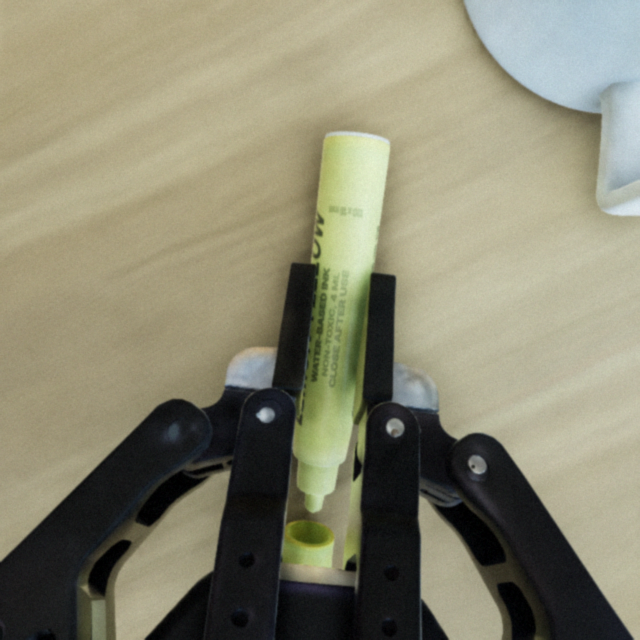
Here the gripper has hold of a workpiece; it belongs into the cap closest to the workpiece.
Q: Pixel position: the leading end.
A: [312, 512]
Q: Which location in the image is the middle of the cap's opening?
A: [309, 532]
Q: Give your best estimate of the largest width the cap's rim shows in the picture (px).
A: 42 px
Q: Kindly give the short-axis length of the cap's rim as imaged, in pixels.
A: 21 px
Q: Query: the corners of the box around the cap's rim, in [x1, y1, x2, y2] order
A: [288, 522, 329, 544]
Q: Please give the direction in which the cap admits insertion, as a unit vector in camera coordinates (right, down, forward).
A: [-0.14, 0.99, 0.08]
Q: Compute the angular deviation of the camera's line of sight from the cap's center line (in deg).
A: 62°
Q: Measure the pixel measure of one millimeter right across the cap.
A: 3.3
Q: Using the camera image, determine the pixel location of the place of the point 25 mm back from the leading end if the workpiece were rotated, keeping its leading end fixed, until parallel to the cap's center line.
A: [323, 434]
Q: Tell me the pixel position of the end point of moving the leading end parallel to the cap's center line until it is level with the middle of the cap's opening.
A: [310, 529]
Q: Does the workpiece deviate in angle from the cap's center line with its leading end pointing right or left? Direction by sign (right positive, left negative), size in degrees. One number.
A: 1
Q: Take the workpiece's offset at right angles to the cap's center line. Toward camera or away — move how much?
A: 2 mm toward the camera.
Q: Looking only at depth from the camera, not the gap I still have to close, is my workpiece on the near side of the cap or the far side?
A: It's on the far side.
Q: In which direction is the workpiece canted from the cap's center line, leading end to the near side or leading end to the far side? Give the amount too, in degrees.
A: far side, 4°
